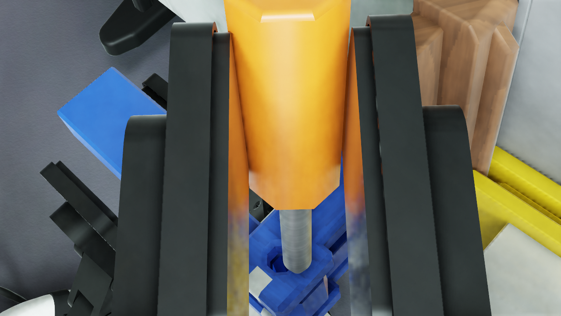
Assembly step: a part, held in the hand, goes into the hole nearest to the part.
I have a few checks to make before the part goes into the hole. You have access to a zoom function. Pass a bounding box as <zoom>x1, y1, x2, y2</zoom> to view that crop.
<zoom>230, 176, 370, 316</zoom>
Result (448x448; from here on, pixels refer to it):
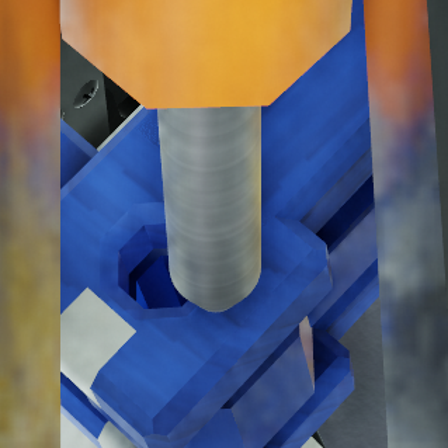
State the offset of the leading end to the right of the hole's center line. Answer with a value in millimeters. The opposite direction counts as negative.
3
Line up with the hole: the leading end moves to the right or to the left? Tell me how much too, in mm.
Left, 3 mm
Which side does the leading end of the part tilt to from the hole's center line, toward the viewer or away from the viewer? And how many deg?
Toward, 3°
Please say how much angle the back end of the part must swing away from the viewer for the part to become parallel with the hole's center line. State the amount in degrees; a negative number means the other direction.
-3
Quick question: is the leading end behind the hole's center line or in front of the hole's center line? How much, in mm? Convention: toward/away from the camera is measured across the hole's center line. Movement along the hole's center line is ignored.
In front, 7 mm
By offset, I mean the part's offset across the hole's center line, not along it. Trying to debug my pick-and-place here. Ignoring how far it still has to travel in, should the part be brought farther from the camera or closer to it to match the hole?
Farther
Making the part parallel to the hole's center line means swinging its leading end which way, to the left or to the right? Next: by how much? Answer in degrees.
Right, 7°
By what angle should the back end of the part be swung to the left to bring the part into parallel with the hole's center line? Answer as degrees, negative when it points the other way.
7
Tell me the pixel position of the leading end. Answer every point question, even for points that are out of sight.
(216, 293)
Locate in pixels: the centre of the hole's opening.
(159, 259)
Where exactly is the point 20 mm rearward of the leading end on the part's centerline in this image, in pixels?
(210, 141)
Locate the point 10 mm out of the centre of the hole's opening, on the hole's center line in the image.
(138, 204)
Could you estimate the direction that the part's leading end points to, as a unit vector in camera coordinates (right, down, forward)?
[0.04, 0.58, 0.81]
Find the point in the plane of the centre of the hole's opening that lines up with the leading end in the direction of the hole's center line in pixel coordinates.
(230, 335)
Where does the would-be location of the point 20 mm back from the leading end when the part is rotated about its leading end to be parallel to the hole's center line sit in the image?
(175, 171)
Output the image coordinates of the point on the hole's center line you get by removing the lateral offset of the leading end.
(142, 214)
